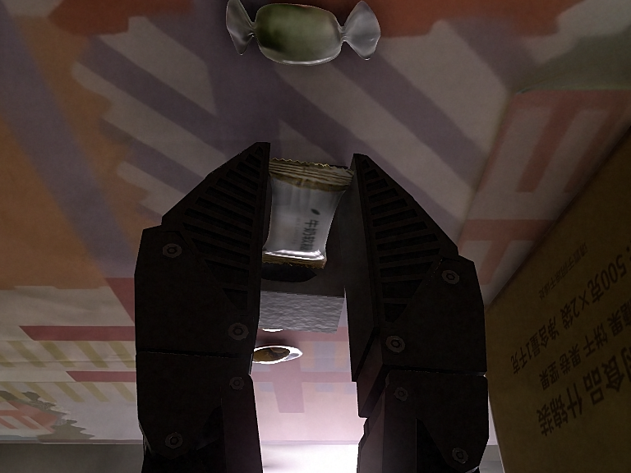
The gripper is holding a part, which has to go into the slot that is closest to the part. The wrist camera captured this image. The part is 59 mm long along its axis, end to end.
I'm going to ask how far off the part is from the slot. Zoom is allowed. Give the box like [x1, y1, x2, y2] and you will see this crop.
[200, 110, 400, 310]
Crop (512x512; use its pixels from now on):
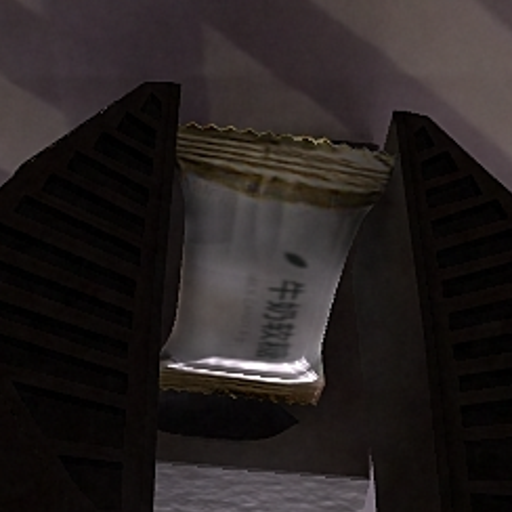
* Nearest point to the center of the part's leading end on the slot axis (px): (213, 405)
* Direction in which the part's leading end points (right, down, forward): [-0.14, 0.57, 0.81]
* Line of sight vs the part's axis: 33 degrees
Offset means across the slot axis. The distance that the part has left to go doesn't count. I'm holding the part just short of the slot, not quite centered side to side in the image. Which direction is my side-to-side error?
Rightward.
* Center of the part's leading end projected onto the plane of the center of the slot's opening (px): (233, 403)
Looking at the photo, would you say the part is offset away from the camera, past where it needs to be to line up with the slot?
Yes
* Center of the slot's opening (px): (213, 413)
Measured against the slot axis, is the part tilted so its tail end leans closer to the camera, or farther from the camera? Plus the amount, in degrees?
Farther, 1 degree
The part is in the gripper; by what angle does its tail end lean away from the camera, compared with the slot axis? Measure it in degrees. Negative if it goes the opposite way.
+1
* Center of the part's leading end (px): (233, 396)
